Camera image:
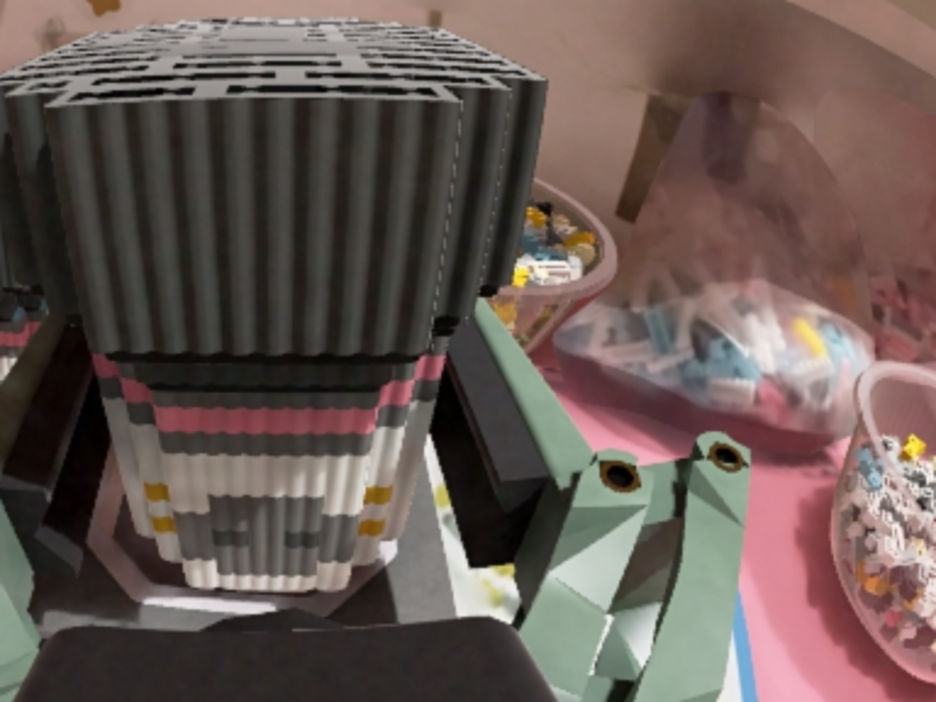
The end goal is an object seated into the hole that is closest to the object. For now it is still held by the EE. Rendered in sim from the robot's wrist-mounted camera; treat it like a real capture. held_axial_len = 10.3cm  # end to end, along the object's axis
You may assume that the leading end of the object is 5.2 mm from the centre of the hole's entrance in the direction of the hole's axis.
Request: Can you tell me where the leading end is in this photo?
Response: (270, 501)

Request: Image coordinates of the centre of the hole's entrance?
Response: (239, 493)

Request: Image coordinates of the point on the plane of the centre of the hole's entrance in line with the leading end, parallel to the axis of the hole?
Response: (268, 514)

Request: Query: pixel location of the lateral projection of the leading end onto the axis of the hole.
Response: (240, 479)

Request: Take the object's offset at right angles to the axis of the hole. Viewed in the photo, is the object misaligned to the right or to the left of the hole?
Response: Right

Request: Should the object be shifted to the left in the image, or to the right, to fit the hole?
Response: It should be shifted to the left.

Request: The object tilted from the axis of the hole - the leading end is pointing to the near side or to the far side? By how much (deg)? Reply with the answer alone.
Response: 1° to the near side

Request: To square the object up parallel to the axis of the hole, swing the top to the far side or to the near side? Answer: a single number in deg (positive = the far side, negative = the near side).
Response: -1

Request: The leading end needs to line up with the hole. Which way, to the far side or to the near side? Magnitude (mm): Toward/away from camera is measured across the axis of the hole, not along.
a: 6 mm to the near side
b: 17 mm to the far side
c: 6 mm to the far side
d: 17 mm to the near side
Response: c

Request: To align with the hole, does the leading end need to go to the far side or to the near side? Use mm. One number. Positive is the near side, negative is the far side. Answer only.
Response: -6

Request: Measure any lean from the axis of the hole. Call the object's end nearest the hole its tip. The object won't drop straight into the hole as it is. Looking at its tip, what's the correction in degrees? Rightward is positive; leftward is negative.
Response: -6°

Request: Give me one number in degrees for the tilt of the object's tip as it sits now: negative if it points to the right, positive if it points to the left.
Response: -6°
